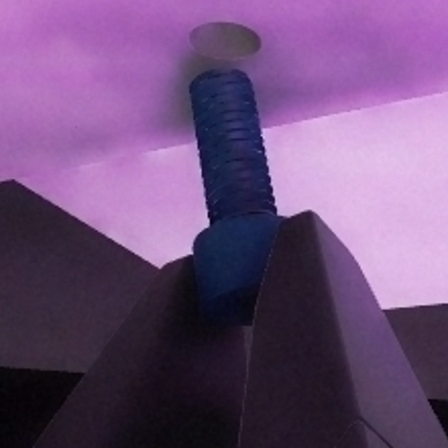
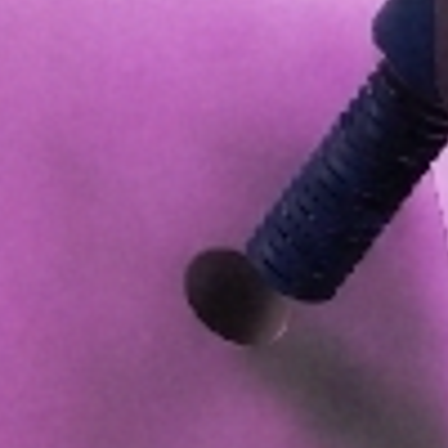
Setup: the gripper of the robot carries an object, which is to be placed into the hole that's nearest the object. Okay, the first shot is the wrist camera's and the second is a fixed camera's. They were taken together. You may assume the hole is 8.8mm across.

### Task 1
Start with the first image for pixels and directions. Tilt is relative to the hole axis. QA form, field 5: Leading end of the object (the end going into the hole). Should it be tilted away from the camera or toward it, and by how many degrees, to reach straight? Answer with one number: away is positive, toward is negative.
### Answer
-3°
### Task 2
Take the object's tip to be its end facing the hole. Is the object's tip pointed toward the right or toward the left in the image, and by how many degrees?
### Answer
Toward the left, 13°
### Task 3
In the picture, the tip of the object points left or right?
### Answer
left
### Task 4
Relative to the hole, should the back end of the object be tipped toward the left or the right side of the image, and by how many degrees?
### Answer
Toward the left side, 13 degrees
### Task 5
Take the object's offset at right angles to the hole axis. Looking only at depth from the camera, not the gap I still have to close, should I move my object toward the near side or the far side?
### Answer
Toward the near side.
